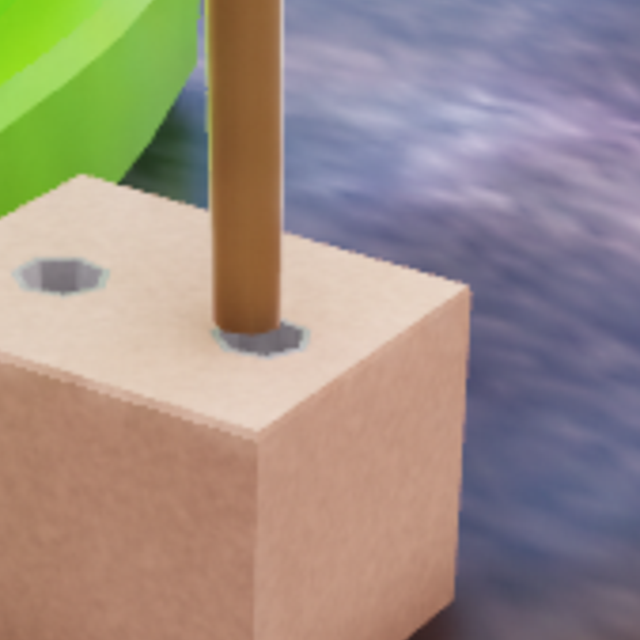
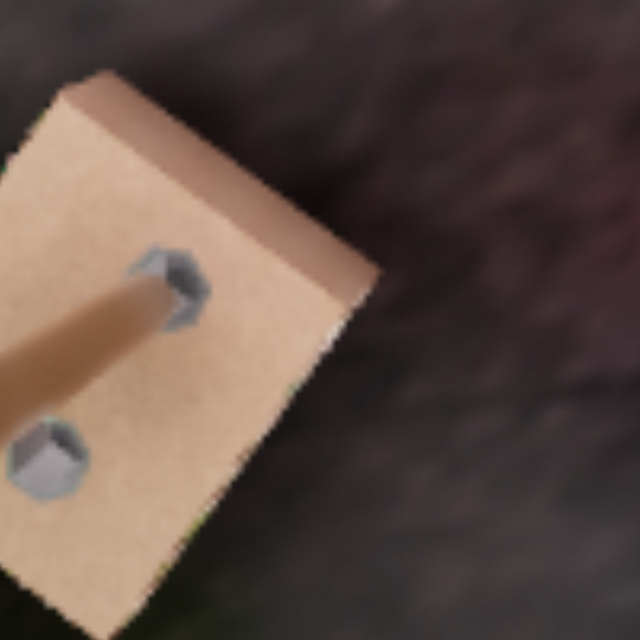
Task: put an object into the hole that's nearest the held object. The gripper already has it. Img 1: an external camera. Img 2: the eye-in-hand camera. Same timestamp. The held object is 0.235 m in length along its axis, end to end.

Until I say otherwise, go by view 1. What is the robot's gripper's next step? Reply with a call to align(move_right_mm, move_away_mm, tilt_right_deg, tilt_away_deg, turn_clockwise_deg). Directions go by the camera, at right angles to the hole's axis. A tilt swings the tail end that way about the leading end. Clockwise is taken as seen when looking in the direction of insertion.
align(0.9, -1.3, 2, -4, 0)
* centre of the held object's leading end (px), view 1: [248, 322]
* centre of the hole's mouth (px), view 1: [261, 336]
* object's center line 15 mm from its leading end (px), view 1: [246, 98]
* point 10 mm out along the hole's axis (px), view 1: [265, 192]
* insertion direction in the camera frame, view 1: [-0.08, 0.85, 0.51]
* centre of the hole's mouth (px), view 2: [166, 290]
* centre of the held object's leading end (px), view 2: [147, 301]
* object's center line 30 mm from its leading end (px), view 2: [51, 363]
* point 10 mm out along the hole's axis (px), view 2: [145, 306]
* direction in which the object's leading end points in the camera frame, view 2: [0.26, 0.00, 0.97]
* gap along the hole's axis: 0 mm
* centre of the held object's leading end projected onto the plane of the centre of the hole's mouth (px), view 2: [148, 300]
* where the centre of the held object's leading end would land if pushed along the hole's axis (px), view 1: [247, 327]
